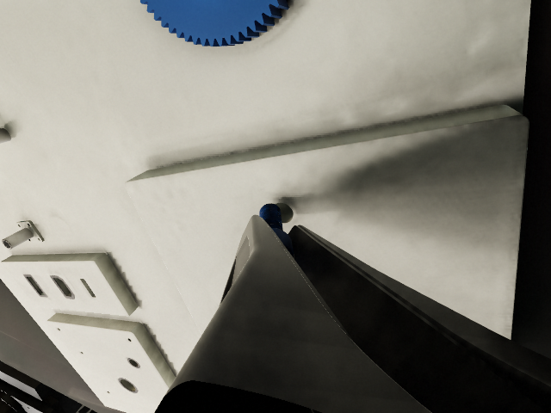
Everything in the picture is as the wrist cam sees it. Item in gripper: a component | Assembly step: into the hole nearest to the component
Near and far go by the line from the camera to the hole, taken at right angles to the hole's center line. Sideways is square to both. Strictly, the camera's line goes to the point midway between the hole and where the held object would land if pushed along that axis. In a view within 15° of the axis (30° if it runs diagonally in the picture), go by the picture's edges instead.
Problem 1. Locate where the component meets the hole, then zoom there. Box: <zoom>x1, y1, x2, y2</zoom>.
<zoom>230, 140, 330, 240</zoom>
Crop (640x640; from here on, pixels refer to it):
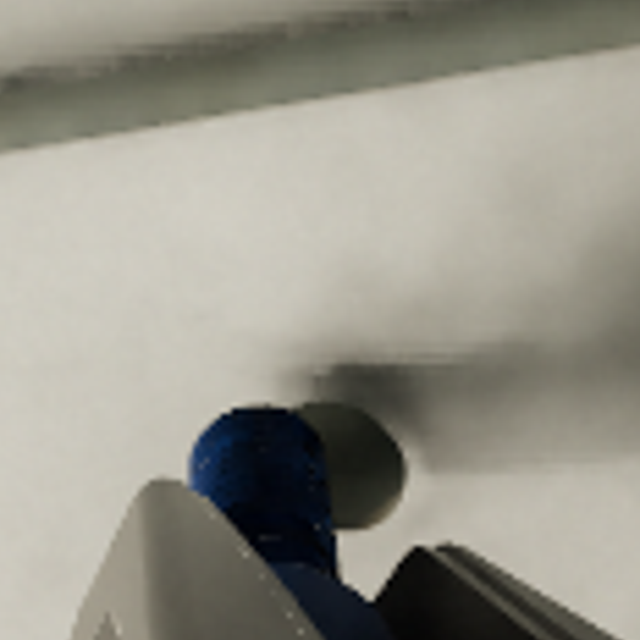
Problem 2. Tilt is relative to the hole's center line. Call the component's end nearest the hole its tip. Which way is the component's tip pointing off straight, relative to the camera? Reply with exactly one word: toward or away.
away
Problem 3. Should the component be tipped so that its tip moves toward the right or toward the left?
Its tip should move toward the right.
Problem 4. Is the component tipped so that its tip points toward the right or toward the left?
Its tip points toward the left.
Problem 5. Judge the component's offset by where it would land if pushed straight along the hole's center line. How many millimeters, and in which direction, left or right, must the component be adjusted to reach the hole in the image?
4.1 mm, right
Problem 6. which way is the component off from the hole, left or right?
left
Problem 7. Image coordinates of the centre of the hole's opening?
[334, 467]
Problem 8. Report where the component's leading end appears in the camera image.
[256, 460]
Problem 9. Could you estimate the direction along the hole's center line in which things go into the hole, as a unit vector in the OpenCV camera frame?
[0.33, -0.47, 0.82]
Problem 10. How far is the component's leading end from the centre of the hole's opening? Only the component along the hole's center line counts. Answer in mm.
3.7 mm
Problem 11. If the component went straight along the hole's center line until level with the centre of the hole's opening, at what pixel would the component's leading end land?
[277, 431]
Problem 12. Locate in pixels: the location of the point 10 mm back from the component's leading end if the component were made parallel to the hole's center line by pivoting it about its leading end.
[194, 549]
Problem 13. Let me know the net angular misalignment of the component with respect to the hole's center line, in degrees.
22°
